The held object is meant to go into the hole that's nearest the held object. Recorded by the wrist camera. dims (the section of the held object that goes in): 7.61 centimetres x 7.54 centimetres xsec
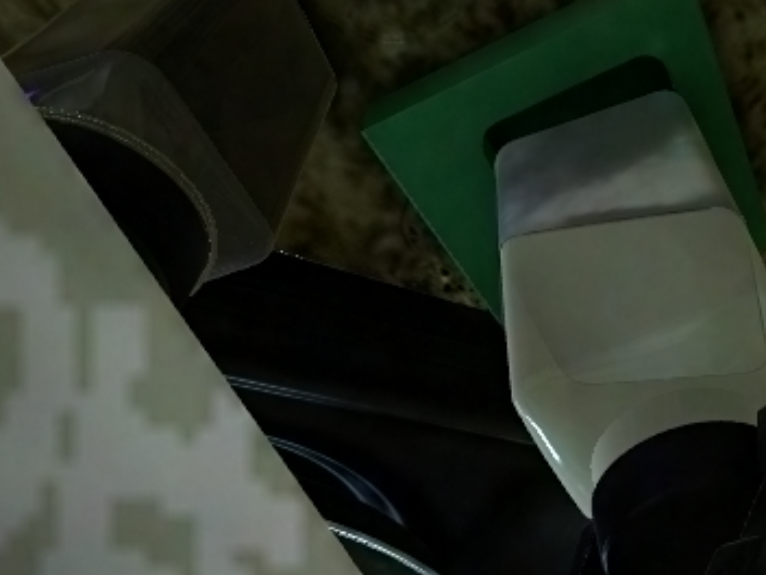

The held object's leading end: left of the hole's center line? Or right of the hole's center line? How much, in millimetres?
Right, 0.7 mm
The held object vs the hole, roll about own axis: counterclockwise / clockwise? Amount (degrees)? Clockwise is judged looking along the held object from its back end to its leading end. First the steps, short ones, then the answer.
Across its leading end, its midline runs from (525, 227) to (697, 169)
Matched to the hole, that would run from (530, 236) to (695, 160)
So it's rolled about 7° clockwise
=> Clockwise, 7°
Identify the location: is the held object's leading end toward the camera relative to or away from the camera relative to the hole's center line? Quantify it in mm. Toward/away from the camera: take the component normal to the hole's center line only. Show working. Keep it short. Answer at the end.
Leading end at (611, 198), hole at (605, 180)
Gap along the axis ≈ 7.2 mm
Pushed straight in, it lands at (609, 190)
Its miss has a component of 10.6 px away from the camera
Scale that way ≈ 2.31 px/mm
Offset = 10.6 / 2.31 = 4.6 mm
=> Away, 4.6 mm
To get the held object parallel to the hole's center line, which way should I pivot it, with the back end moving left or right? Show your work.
Leading end at (611, 198)
50 mm back along its center line: (632, 273)
If it were straight, that would be at (626, 267)
The difference has a component of 4.3 px right
At about 2.81 px/mm, that's 4.3 / 2.81 = 1.5 mm
Its back end leans asin(1.5 / 50) = 2° that way, so its leading end points left
=> Left
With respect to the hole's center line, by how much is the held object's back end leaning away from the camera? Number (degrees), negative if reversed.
3
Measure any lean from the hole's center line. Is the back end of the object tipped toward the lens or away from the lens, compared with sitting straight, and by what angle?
Away from the lens, 3°
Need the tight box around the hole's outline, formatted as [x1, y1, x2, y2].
[469, 44, 723, 288]
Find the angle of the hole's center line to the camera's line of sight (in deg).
27°
